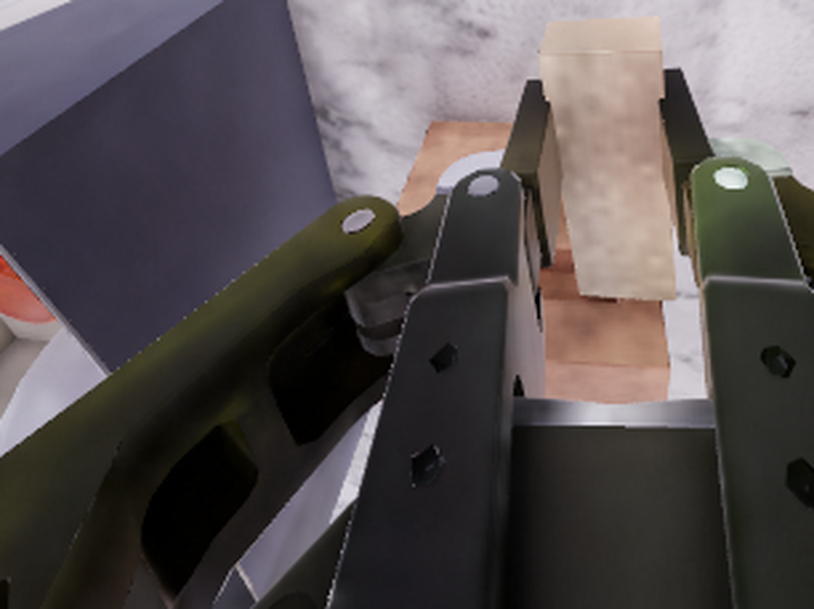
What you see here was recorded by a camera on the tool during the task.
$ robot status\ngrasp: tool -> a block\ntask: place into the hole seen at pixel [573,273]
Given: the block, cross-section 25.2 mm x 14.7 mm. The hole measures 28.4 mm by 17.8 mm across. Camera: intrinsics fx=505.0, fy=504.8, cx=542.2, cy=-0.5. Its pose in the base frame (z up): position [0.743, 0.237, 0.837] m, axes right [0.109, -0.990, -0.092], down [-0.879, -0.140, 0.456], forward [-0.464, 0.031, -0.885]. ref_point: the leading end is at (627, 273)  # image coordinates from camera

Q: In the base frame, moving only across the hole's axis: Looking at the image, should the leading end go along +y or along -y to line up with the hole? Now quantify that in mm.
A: 15.4 mm +y
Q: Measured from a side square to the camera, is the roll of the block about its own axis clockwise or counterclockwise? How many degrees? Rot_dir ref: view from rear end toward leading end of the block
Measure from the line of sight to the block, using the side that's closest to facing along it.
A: 7° clockwise
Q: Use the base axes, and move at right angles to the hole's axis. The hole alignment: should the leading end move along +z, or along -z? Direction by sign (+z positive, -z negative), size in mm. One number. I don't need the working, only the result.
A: -14.5
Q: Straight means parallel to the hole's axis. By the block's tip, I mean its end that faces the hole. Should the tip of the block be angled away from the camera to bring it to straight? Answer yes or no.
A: yes
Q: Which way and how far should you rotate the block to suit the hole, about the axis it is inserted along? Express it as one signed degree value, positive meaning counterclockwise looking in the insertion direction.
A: +5°
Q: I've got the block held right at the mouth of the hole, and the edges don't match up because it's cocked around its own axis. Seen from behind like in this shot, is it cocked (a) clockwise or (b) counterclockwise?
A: a
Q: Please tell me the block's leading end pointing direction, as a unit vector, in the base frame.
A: [-0.97, -0.26, 0.04]
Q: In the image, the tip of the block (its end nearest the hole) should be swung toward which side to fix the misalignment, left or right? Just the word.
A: left
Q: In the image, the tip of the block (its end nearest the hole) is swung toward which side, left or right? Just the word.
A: right
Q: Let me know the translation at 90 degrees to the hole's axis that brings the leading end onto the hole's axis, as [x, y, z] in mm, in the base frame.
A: [-2.3, 15.4, -14.5]
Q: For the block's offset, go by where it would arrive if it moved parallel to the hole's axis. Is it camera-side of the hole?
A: Yes.
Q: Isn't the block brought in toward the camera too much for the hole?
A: Yes
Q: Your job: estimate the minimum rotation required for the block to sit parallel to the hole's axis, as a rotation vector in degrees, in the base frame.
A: [0, -2, -7]
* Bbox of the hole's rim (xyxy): [527, 247, 619, 303]
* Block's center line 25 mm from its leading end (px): (620, 206)
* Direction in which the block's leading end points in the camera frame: [0.15, 0.90, 0.41]
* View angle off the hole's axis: 34°
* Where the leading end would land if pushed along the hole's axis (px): (624, 323)
